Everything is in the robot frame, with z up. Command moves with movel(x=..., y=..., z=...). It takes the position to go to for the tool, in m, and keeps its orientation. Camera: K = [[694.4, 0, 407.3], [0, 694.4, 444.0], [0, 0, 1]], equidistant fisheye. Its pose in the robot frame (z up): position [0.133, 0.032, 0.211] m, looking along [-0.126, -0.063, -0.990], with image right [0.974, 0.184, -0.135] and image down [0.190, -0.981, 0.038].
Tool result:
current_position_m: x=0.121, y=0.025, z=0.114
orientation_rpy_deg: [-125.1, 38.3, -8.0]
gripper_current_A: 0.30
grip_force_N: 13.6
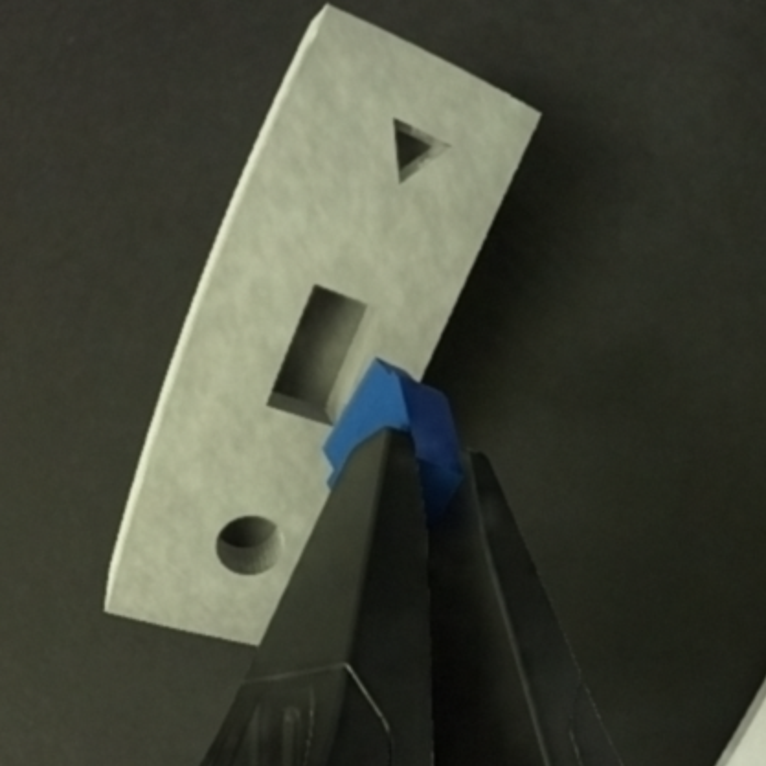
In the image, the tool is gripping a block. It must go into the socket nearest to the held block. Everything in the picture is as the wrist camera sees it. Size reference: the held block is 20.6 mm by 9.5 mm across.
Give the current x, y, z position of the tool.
x=0.121, y=0.025, z=0.114
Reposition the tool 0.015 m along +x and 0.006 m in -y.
movel(x=0.136, y=0.019, z=0.114)
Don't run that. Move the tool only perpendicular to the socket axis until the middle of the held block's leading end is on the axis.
movel(x=0.120, y=0.025, z=0.115)
